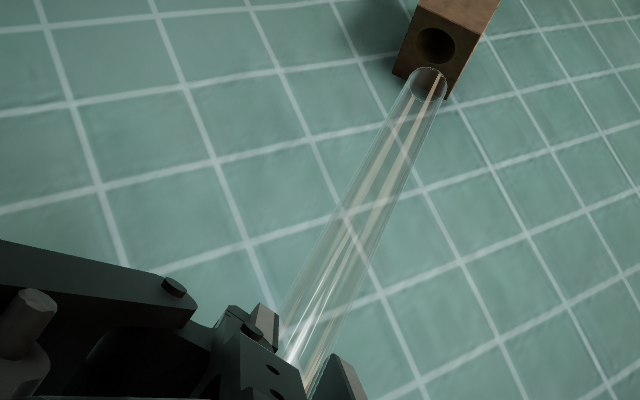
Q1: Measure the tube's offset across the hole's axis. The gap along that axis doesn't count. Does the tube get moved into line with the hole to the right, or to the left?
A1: left

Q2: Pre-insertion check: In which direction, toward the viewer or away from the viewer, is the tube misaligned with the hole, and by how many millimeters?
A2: Away from the viewer, 10.9 mm

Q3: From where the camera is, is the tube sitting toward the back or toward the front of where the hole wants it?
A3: back

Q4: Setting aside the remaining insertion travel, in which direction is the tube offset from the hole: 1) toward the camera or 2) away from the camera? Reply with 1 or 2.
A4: 2

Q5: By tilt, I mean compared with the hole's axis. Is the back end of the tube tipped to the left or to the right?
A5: right

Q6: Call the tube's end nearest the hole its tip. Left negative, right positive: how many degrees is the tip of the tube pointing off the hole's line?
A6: -2°

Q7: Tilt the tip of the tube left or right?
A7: Right

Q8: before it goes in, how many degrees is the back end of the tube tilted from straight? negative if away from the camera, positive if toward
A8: +13°

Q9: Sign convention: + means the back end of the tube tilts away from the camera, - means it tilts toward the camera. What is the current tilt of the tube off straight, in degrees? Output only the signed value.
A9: -13

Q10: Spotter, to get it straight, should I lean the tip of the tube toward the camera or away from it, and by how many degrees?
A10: Toward the camera, 13°
